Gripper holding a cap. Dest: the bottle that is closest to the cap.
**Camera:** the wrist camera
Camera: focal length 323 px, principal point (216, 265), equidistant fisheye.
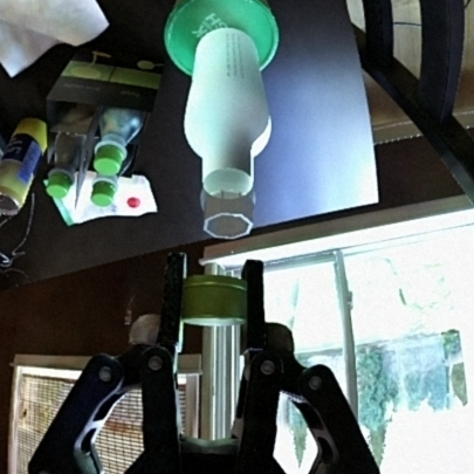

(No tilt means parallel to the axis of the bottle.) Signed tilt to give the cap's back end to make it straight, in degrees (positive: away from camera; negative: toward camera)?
-8°
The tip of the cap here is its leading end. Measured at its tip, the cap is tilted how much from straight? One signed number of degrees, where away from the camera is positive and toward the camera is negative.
-8°
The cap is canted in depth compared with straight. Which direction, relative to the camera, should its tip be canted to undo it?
Away from the camera
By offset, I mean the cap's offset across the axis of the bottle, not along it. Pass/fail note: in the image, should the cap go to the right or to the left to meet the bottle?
To the right
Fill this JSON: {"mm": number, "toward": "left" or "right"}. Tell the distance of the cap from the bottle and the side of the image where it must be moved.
{"mm": 5.3, "toward": "right"}
